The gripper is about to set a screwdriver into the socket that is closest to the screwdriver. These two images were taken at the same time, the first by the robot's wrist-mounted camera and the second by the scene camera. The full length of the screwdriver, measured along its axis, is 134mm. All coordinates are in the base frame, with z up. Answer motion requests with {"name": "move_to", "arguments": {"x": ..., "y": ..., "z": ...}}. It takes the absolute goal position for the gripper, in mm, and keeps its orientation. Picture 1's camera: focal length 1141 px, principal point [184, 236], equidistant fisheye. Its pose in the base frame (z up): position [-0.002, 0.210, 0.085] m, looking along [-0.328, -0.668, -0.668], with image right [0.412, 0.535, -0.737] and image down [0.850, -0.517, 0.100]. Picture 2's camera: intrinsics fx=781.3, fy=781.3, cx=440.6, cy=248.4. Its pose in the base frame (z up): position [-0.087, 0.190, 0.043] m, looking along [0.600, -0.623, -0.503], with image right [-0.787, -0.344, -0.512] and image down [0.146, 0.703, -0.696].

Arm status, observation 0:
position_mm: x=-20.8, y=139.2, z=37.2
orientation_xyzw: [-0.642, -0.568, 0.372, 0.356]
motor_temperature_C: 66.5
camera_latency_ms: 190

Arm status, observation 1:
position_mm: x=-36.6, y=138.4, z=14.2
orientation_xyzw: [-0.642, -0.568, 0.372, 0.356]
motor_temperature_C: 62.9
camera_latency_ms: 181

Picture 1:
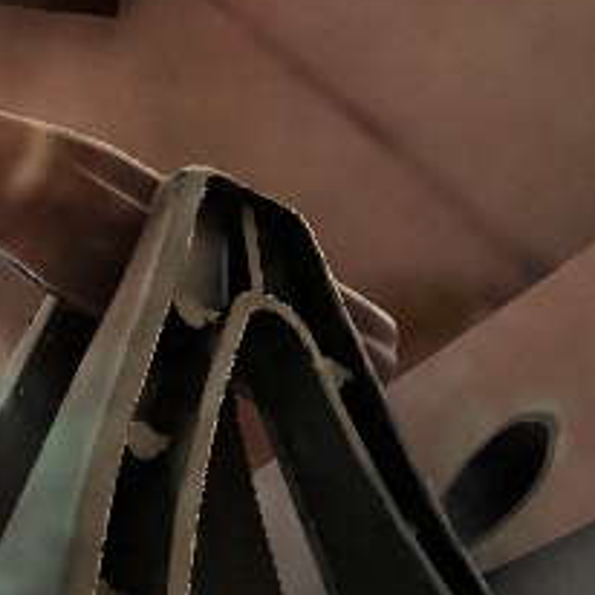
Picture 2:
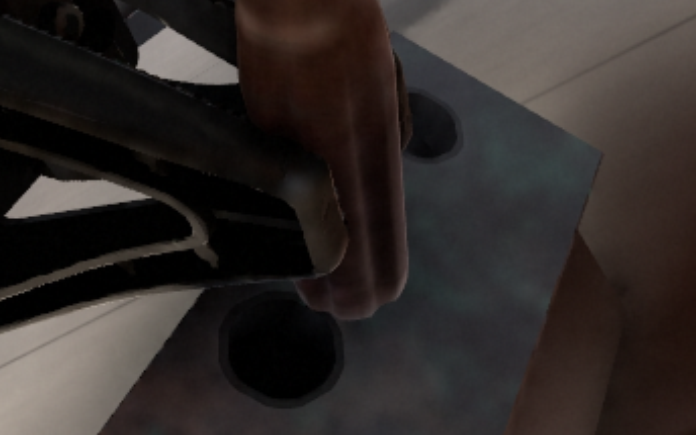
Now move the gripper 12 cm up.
{"name": "move_to", "arguments": {"x": -36.6, "y": 138.4, "z": 134.2}}
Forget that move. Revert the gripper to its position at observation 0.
{"name": "move_to", "arguments": {"x": -20.8, "y": 139.2, "z": 37.2}}
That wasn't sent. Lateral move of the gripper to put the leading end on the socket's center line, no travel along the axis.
{"name": "move_to", "arguments": {"x": -34.4, "y": 143.1, "z": 17.4}}
